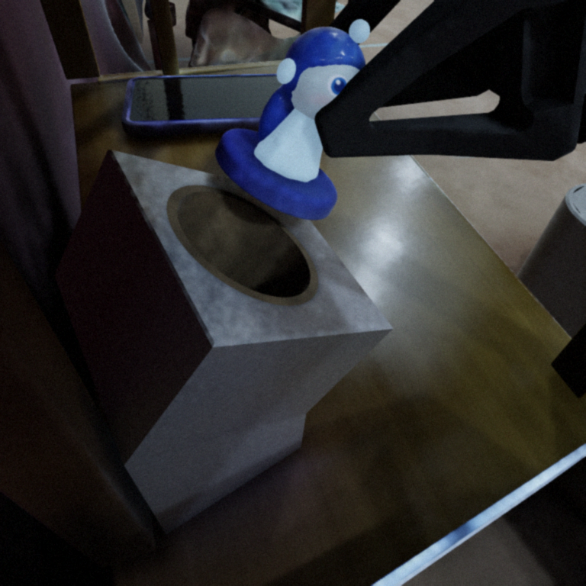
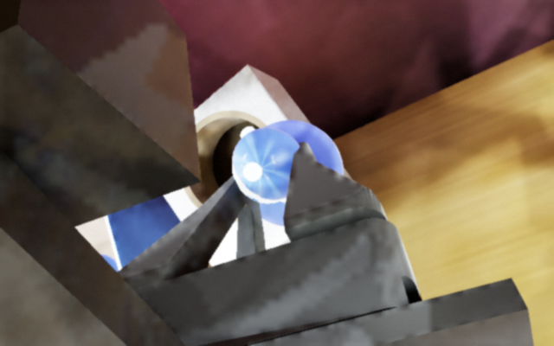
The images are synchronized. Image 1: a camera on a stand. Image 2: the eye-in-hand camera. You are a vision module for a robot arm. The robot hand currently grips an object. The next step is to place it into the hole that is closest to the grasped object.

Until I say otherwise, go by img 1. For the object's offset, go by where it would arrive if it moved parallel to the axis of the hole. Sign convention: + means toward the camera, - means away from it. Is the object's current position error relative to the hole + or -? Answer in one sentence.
The error is -.
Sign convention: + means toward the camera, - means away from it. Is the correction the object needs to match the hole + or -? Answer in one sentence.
The correction is +.
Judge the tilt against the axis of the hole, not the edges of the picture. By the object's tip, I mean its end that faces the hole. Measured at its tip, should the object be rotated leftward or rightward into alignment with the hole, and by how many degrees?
Leftward, 5°
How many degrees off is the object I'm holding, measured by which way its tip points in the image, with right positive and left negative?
5°
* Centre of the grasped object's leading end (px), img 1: [274, 180]
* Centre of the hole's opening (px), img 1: [248, 241]
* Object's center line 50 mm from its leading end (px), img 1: [351, 39]
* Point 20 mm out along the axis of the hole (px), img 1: [283, 189]
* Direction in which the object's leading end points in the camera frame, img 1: [-0.48, 0.72, 0.51]
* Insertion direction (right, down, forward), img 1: [-0.55, 0.67, 0.50]
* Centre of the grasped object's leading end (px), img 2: [291, 173]
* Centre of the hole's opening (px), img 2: [230, 166]
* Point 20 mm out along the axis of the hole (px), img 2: [212, 168]
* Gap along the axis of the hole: 9.1 mm
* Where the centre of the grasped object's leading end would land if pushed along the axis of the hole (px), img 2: [296, 172]
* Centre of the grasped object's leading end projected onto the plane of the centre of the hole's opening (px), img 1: [261, 200]
